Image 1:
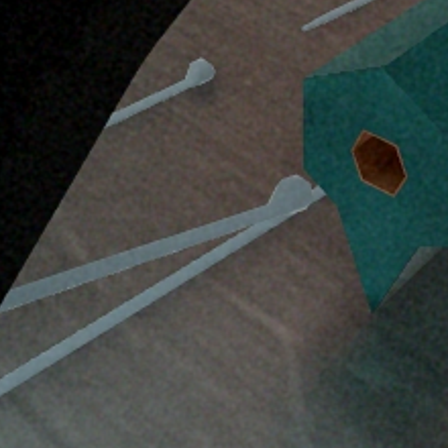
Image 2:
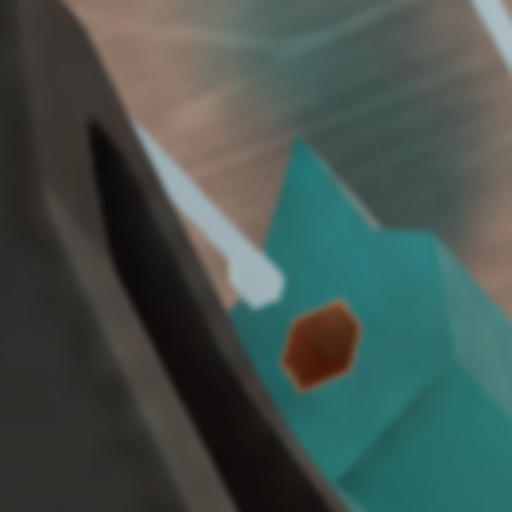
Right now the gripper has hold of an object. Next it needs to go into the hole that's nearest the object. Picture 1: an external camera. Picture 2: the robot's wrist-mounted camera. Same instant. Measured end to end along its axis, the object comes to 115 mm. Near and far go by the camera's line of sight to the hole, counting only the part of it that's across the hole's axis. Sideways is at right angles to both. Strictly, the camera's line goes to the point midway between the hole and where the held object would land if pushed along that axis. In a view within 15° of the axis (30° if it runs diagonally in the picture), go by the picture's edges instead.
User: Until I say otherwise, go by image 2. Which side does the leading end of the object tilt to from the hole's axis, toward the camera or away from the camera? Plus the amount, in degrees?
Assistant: away, 16°
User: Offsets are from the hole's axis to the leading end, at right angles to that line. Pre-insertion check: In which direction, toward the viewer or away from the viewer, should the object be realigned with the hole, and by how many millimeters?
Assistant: Away from the viewer, 3.4 mm
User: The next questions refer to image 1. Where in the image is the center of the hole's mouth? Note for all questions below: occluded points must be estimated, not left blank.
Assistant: (378, 163)
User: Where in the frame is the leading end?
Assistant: (308, 189)
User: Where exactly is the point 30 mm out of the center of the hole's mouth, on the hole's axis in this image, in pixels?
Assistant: (229, 282)
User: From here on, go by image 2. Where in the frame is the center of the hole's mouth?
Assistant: (320, 345)
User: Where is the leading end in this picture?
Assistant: (267, 290)
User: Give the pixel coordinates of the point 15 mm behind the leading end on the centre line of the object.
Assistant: (204, 225)
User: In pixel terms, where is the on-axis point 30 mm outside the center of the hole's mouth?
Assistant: (152, 177)
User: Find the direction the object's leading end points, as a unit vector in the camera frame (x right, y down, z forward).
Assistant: [0.41, 0.57, 0.71]
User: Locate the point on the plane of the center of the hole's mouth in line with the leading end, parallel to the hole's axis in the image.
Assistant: (338, 361)
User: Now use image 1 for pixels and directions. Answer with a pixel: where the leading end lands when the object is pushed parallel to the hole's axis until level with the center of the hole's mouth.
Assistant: (369, 142)
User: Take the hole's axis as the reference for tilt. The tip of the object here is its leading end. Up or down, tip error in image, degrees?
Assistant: Down 15°
